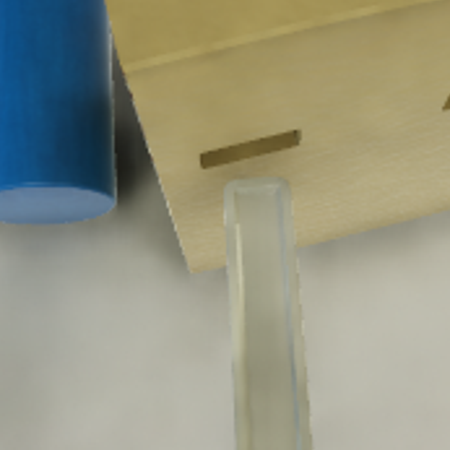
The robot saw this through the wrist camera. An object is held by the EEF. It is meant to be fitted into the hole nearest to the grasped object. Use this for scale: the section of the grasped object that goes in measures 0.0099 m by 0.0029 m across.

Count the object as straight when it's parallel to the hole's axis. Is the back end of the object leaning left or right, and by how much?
Left, 11°
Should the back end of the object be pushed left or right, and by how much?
Right, 11°
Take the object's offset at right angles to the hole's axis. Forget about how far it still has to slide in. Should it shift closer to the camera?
Yes
